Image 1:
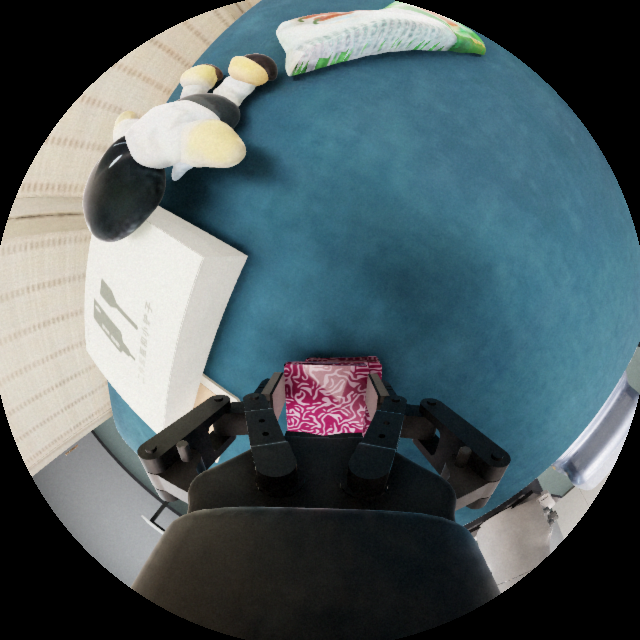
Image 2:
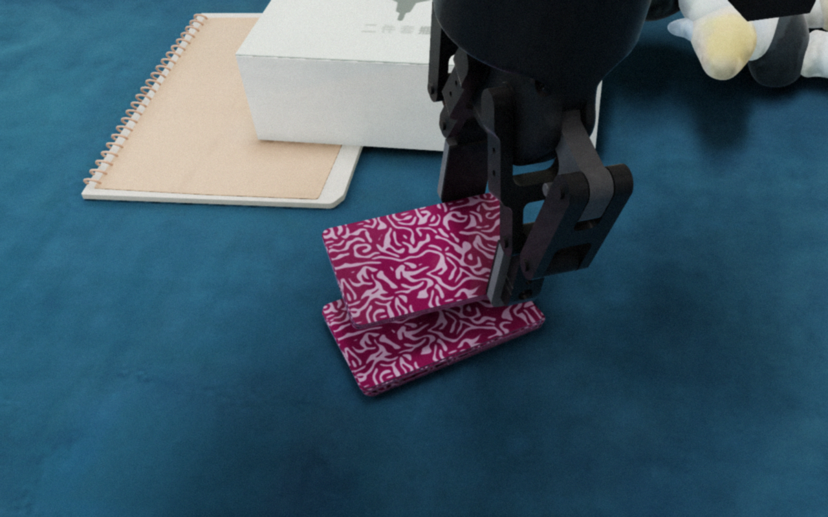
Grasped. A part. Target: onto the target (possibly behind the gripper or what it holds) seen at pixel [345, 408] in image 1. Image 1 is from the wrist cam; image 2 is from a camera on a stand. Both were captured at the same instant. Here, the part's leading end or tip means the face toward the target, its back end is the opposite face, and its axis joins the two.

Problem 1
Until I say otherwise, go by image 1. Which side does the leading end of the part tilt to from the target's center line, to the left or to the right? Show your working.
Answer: Leading end at (324, 414)
10 mm back along its center line: (324, 422)
If it were straight, that would be at (321, 423)
The difference has a component of 2.2 px to the right
At about 1.4 px/mm, that's 2.2 / 1.4 = 1.6 mm
Its back end leans asin(1.6 / 10) = 9° that way, so its leading end points to the left
So: left
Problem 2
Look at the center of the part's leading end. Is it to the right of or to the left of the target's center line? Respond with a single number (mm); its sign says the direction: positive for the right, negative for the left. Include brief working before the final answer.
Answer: Leading end at (324, 414), target at (345, 408)
Gap along the axis ≈ 18.6 mm
Pushed straight on, it lands at (328, 400)
Its miss has a component of 17.7 px to the left
Scale that way ≈ 1.22 px/mm
Offset = 17.7 / 1.22 = 14.5 mm
So: -14.5
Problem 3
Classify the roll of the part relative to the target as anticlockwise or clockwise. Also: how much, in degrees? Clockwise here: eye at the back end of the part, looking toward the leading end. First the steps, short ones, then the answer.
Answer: Across its leading end, its midline runs from (286, 412) to (362, 415)
Matched to the target, that would run from (286, 415) to (362, 412)
So it's rolled about 5° clockwise
So: clockwise, 5°
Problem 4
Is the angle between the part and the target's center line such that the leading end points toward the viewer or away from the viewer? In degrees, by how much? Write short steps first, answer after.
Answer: If it were straight, the part would be seen about 42° from end-on
It's seen about 36° from end-on
Its back end leans 42 - 36 = 6° toward the viewer, so its leading end points away from the viewer
So: away, 6°
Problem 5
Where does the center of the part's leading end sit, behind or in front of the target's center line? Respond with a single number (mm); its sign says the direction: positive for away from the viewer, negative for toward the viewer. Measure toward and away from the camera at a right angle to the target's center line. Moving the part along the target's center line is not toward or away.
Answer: -4.7
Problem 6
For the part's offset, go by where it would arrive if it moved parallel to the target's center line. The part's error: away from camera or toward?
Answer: Toward the camera.
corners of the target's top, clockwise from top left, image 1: (305, 361), (382, 361), (377, 444), (315, 441)
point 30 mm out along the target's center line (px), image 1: (340, 433)
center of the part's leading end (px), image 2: (430, 259)
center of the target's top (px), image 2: (430, 312)
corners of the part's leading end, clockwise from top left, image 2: (320, 235), (497, 196), (543, 285), (354, 331)
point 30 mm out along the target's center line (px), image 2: (423, 264)
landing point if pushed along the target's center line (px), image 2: (434, 289)
